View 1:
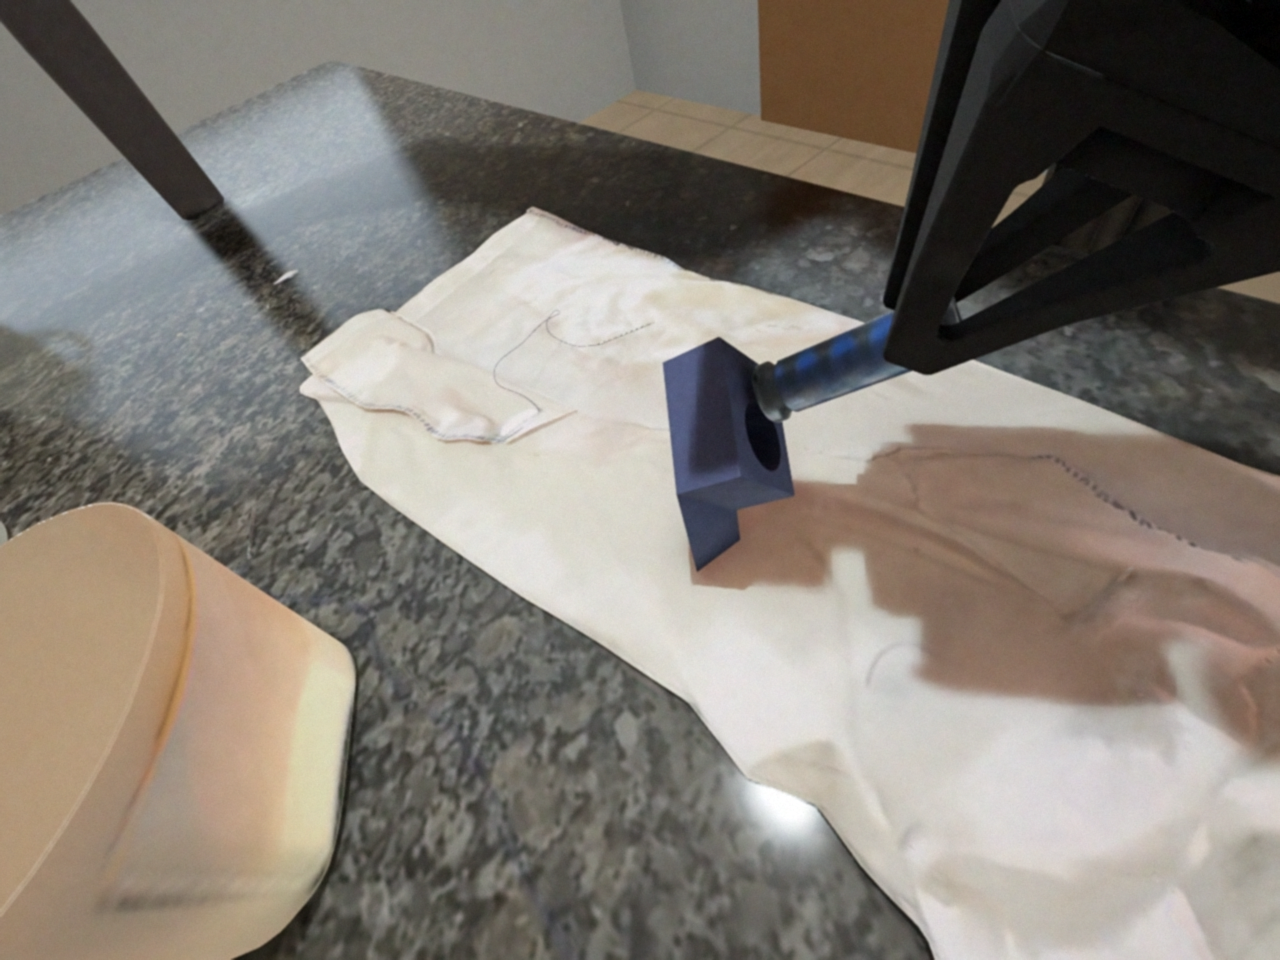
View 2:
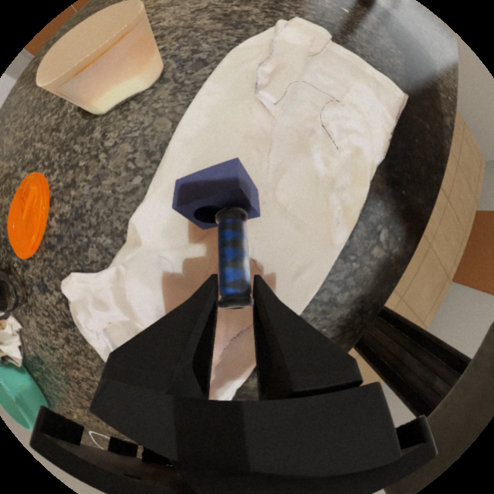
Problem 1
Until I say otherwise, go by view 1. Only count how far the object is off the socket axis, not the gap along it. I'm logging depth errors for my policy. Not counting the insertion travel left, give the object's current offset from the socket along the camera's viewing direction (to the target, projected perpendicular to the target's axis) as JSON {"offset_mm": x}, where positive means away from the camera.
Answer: {"offset_mm": 6.7}
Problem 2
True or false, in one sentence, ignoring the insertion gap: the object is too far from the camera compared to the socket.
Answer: True, it is too far from the camera.
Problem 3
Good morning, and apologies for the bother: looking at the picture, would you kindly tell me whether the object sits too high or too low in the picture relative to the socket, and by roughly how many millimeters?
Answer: Too high, by 12.5 mm
